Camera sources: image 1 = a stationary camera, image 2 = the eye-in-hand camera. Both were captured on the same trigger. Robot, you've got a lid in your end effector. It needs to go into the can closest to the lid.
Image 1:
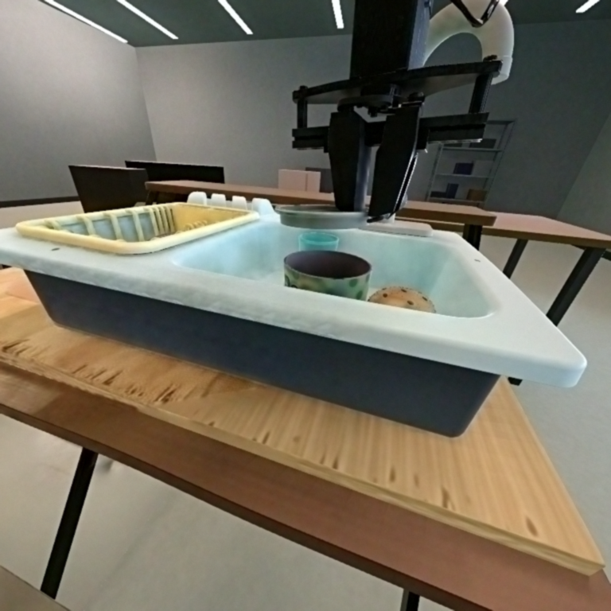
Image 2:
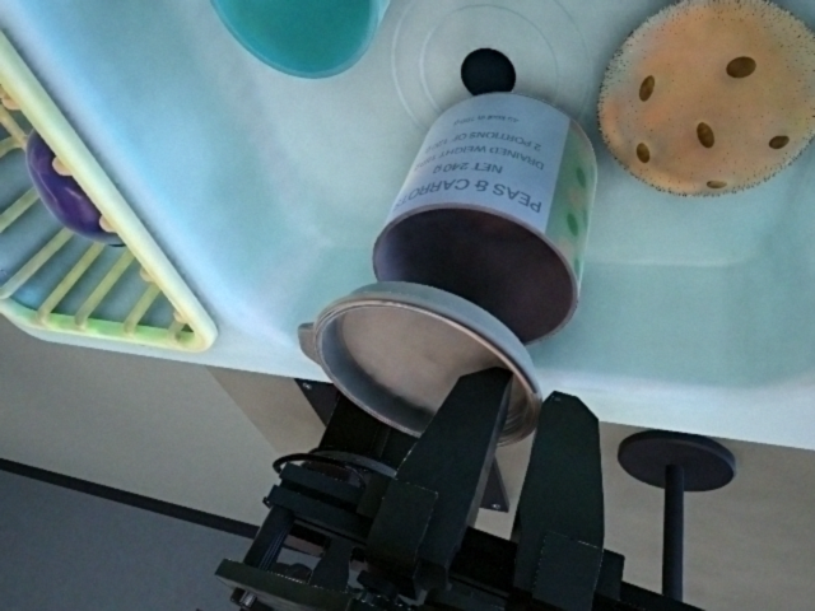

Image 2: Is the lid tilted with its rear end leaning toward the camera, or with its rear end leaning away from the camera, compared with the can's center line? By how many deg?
1° toward

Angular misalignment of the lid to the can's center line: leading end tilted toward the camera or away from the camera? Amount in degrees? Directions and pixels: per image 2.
1° away

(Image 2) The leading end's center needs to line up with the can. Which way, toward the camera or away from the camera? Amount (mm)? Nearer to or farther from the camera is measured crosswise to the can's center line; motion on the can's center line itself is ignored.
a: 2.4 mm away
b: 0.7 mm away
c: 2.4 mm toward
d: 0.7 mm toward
c

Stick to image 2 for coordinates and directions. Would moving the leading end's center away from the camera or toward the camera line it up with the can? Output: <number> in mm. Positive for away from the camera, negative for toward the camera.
-2.4
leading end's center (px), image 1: (324, 222)
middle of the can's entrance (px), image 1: (327, 262)
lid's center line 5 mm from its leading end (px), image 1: (324, 214)
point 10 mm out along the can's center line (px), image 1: (329, 248)
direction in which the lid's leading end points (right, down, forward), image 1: [-0.01, 0.90, 0.43]
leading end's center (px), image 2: (431, 356)
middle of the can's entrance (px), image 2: (470, 285)
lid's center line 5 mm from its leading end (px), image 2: (425, 370)
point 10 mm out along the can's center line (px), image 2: (462, 310)
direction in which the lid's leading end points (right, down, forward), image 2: [0.36, -0.72, 0.59]
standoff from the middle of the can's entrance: 26.9 mm
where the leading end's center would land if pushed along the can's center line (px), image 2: (455, 285)
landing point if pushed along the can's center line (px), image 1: (320, 261)

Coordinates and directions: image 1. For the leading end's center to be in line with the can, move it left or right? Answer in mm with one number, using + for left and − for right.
-5.0
